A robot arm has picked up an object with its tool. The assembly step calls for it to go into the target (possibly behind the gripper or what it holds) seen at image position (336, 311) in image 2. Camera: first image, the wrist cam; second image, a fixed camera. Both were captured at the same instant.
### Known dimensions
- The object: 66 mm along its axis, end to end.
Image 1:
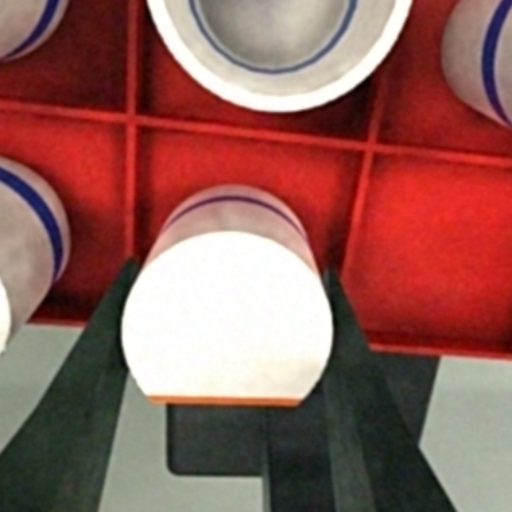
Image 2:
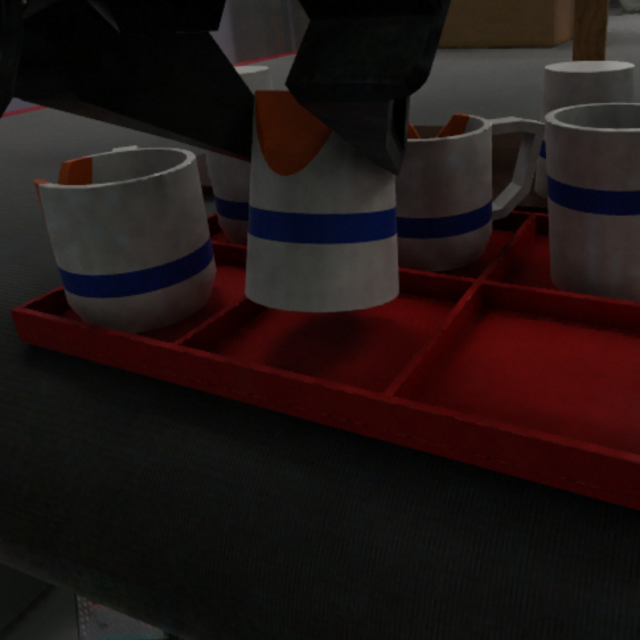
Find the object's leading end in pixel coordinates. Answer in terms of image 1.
(233, 261)
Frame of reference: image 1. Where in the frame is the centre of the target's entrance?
(241, 243)
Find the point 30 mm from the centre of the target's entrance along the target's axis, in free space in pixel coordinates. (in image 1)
(240, 283)
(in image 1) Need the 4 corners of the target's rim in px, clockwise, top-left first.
(134, 123), (366, 150), (328, 340), (130, 325)
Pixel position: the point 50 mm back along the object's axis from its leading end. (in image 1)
(230, 310)
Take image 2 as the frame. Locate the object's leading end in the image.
(323, 290)
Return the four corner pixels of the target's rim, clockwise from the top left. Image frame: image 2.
(176, 344), (306, 257), (474, 281), (382, 394)
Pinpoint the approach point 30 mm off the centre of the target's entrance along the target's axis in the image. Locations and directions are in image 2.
(327, 231)
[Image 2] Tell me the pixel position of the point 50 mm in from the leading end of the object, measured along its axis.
(323, 143)
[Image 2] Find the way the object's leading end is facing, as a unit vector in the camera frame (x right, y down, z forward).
[-0.03, 0.98, 0.18]
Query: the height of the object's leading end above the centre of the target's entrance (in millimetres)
9.1 mm
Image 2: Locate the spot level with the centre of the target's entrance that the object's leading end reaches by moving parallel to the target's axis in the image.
(326, 314)
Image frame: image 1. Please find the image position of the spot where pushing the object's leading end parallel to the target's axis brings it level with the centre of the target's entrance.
(234, 250)
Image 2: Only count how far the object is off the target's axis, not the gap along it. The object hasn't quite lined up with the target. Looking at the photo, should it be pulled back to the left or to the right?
It should be pulled back to the right.
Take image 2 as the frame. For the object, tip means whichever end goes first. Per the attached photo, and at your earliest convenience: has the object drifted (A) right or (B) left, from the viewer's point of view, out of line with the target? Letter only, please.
B
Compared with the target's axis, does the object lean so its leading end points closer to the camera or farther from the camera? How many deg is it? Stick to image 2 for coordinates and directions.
Closer, 11°
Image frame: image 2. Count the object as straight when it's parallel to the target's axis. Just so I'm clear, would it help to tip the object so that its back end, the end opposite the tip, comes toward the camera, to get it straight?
Yes
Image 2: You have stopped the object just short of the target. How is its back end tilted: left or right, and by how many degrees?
Right, 7°
